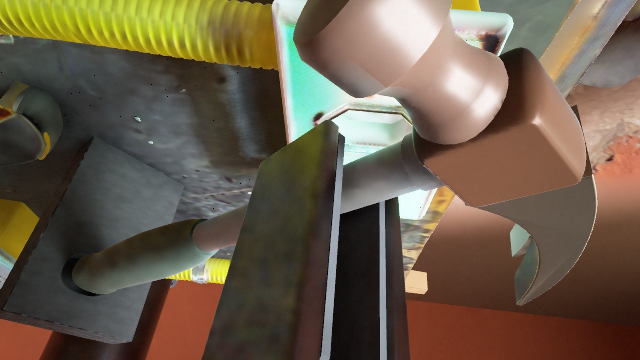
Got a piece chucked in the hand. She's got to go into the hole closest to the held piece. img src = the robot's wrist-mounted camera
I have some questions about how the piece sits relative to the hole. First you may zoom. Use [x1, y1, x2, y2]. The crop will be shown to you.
[20, 150, 230, 360]
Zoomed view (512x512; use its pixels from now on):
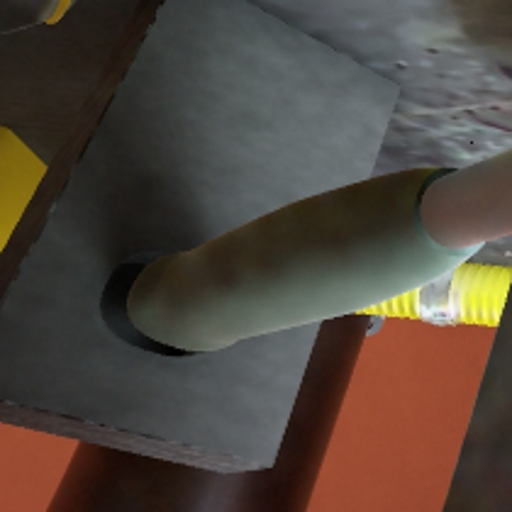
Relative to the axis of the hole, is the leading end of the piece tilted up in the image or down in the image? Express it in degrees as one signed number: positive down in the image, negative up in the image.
0
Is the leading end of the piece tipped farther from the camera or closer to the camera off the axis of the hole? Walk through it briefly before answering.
If it were straight, the piece would be seen about 23° from end-on
It's seen about 17° from end-on
Its tail end leans 23 - 17 = 6° closer to the camera, so its leading end points farther from the camera
So: Farther
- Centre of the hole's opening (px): (169, 303)
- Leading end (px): (187, 304)
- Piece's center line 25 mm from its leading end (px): (224, 292)
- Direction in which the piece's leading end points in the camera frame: [-0.70, 0.27, 0.66]
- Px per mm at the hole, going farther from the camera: 4.6
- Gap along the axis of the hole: 8.9 mm
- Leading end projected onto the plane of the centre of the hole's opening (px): (170, 310)
